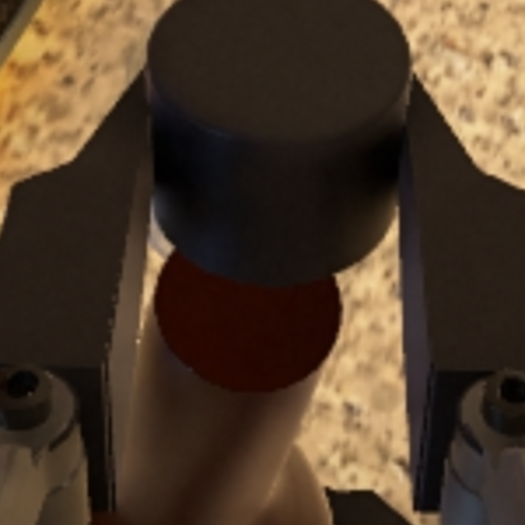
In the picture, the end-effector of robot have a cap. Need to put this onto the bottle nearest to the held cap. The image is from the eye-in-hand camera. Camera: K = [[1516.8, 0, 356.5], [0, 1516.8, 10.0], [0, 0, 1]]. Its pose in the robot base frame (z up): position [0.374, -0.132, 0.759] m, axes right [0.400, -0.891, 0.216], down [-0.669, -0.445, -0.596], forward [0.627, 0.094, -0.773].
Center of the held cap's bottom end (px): [275, 191]
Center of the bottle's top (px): [250, 299]
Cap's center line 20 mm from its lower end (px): [279, 70]
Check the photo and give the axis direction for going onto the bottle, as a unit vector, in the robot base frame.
[0.00, 0.00, -1.00]
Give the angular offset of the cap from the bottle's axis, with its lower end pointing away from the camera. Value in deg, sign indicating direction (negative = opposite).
-11
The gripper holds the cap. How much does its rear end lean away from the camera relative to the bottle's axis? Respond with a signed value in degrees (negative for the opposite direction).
11
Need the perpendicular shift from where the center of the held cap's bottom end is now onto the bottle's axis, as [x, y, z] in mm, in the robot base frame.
[4.6, -1.0, 0.0]
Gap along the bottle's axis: 0.0373 m
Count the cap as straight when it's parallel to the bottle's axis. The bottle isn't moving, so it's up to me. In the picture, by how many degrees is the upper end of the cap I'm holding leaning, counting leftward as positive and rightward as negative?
12°
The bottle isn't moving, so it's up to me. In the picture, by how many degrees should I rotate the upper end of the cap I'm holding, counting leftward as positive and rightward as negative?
-12°
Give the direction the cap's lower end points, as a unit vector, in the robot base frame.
[-0.15, -0.24, -0.96]
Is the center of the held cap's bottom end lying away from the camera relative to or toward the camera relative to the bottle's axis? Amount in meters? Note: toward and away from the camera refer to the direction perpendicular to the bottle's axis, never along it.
Toward, 0.0044 m
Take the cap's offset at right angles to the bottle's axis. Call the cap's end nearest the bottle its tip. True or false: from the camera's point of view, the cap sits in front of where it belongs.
True
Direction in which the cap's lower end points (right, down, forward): [-0.06, 0.78, 0.62]
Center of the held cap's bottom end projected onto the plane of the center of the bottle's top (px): [229, 321]
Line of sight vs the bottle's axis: 28 degrees
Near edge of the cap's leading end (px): [236, 281]
